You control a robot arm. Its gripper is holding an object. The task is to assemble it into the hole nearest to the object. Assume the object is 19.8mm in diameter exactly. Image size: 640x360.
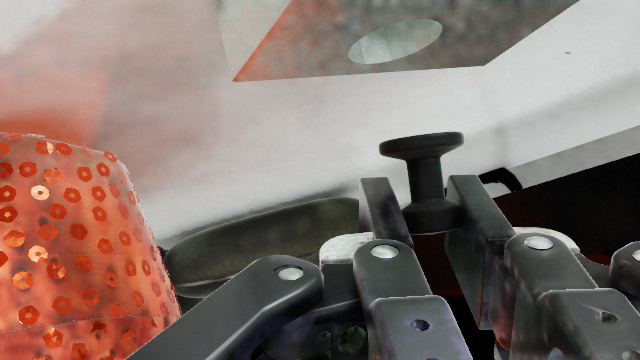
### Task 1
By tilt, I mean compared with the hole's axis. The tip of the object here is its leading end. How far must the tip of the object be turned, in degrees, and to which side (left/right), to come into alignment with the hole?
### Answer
8.6 degrees, left

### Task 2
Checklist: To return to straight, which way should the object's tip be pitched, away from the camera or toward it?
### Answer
The tip should be pitched 8.6° away from the camera.

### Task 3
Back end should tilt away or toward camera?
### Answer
toward
